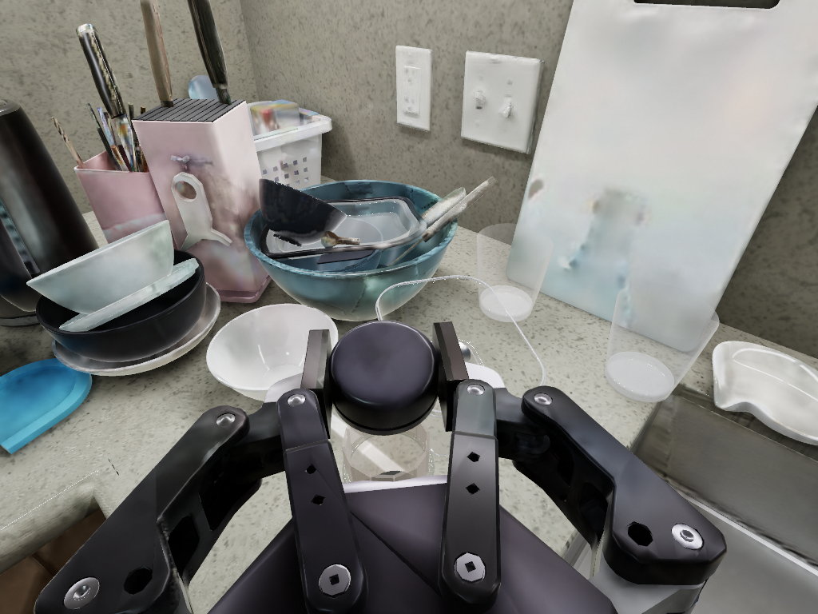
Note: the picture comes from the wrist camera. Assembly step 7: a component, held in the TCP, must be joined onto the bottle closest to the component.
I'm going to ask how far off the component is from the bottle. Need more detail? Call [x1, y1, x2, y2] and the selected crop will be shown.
[260, 330, 460, 530]
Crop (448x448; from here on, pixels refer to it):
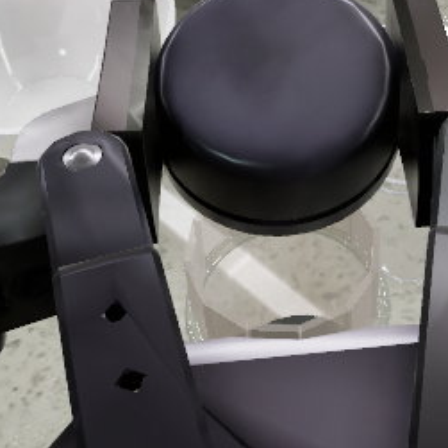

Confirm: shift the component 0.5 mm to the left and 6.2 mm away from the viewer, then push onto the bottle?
Not yet. That move goes the wrong way. Tilt the component's upper end 11° away from the viewer, pivoting on its leading end. Move the component 0.5 mm to the left and 6.2 mm toward the viewer. Then push it straight on.
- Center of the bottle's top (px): (283, 244)
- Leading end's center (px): (279, 126)
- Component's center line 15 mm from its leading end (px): (278, 74)
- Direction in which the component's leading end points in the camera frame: [-0.02, 0.68, 0.74]
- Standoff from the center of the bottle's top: 24.0 mm
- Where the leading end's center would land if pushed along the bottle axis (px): (284, 216)
